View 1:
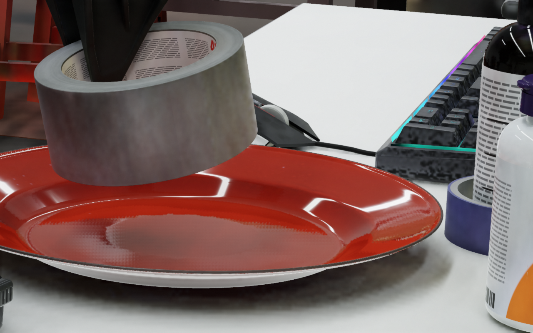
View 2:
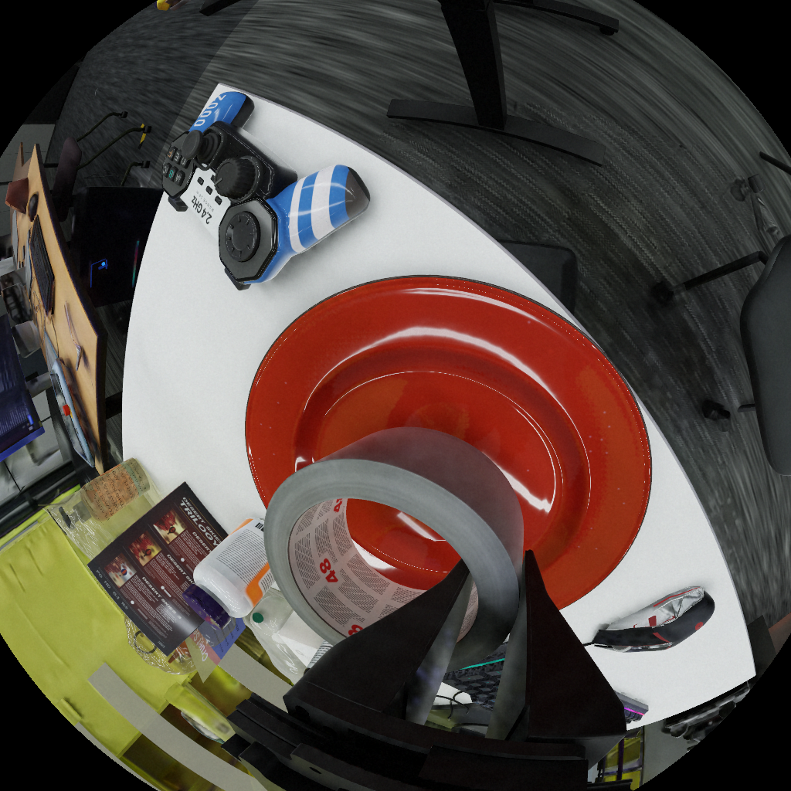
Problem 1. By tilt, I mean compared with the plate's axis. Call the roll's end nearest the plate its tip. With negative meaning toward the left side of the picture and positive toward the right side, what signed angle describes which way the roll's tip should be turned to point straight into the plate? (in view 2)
-6°
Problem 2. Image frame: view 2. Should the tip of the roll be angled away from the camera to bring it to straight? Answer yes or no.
no
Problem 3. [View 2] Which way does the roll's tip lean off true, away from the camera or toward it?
Away
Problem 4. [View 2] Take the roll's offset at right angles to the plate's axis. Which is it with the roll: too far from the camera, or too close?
Too close to the camera, 16.1 mm.
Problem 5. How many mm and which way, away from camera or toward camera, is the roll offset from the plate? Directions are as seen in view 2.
16.1 mm toward the camera.
